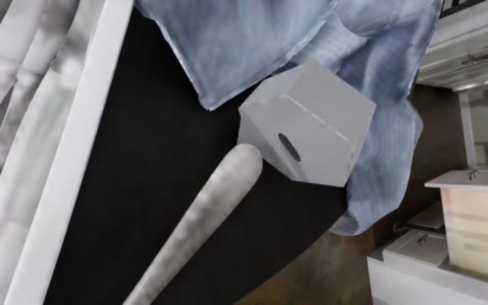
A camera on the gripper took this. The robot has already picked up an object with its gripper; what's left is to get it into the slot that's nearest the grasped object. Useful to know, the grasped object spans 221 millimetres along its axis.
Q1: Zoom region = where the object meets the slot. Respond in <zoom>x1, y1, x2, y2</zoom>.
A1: <zoom>160, 60, 390, 290</zoom>
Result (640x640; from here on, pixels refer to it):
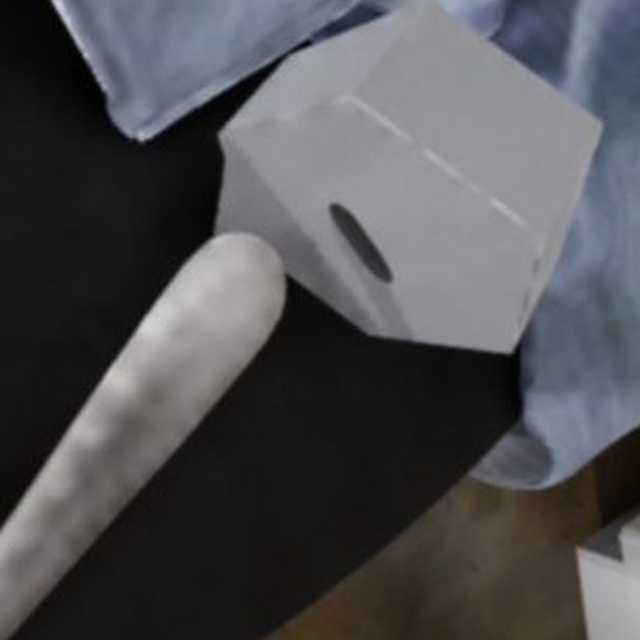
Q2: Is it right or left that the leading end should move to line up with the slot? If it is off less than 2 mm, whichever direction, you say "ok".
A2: Right
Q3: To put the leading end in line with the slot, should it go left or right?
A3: Right
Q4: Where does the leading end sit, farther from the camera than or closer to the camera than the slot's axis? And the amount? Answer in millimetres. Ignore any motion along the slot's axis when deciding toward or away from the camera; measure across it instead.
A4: 7.1 mm closer
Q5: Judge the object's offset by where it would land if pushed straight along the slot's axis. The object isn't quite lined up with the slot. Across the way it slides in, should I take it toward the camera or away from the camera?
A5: away
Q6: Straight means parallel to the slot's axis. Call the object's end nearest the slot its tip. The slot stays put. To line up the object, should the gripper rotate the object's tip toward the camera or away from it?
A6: Rotate the tip 7° away from the camera.
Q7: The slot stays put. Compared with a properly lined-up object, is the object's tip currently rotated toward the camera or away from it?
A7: The tip is rotated 7° toward the camera.
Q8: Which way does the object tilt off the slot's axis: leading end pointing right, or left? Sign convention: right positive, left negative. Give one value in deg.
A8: 1
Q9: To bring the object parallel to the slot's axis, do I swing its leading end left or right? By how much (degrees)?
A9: 1 deg left
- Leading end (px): (270, 248)
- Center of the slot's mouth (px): (361, 244)
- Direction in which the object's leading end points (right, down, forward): [0.59, -0.75, 0.29]
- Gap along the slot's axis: 15.7 mm
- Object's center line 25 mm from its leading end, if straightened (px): (184, 361)
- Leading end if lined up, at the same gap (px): (320, 305)
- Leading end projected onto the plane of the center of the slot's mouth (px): (315, 187)
